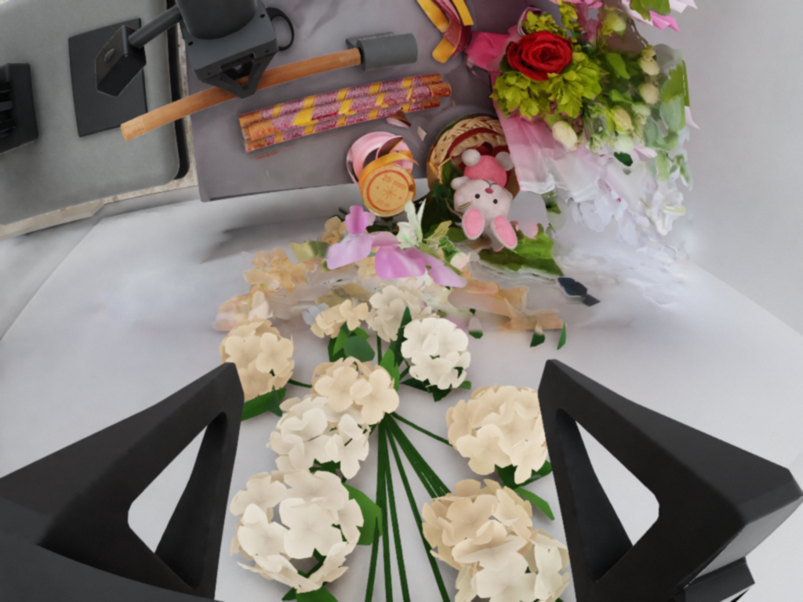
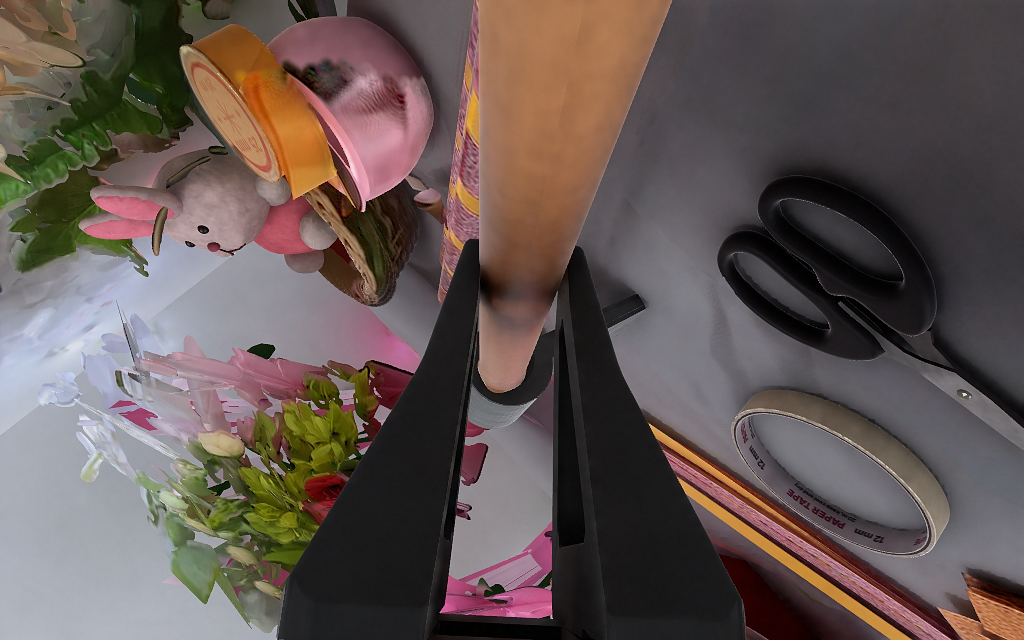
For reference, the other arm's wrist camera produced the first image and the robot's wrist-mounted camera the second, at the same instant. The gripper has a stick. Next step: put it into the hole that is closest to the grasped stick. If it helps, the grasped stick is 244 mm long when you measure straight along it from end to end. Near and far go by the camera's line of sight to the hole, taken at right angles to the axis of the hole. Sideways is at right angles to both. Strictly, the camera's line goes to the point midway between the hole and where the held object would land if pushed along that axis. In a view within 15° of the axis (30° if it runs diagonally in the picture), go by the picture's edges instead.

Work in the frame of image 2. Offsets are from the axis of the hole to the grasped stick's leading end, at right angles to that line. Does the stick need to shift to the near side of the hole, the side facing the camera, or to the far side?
far
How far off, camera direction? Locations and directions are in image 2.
5 mm too close to the camera.
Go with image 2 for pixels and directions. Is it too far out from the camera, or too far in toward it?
Too far in toward the camera, 5 mm.
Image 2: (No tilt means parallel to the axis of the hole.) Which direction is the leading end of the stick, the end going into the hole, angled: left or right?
right
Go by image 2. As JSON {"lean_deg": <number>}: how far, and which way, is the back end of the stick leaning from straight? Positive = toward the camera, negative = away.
{"lean_deg": 7}
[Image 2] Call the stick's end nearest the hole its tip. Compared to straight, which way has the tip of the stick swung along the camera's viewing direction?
Away from the camera
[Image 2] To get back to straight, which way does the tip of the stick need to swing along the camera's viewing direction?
Toward the camera
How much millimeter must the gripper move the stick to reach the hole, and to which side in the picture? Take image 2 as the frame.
1 mm to the right
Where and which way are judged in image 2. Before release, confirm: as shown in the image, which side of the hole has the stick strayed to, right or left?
Left
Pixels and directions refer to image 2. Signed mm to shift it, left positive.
-1 mm
